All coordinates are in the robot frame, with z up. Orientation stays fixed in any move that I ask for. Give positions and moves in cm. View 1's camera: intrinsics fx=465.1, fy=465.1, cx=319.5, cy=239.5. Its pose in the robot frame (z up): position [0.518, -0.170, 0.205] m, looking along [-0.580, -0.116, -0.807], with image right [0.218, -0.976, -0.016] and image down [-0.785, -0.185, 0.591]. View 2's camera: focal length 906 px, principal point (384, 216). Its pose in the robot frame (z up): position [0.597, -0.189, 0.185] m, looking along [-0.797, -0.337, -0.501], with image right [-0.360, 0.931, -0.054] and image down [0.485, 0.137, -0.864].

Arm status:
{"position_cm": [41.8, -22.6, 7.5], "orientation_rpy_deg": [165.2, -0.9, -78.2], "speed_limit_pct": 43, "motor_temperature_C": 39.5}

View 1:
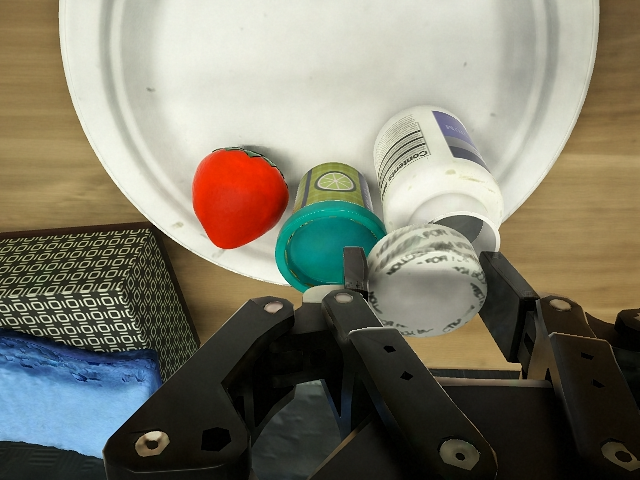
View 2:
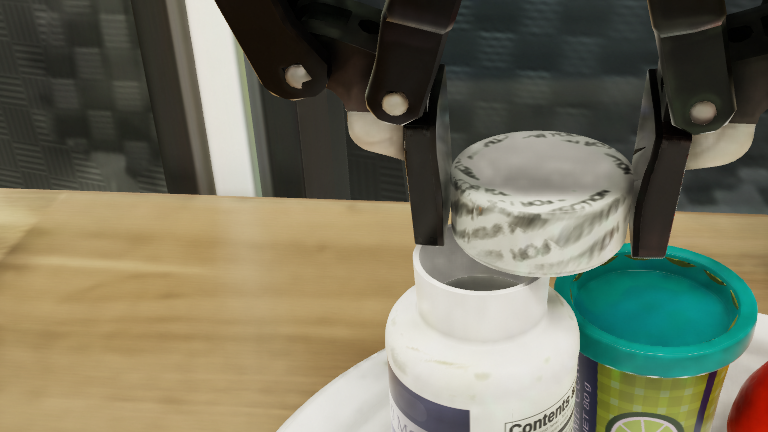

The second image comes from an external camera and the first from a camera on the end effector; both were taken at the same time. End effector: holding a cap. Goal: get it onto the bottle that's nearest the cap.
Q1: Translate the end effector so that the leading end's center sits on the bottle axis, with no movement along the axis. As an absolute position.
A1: [42.6, -23.7, 7.5]
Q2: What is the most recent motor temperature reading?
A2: 39.5 C
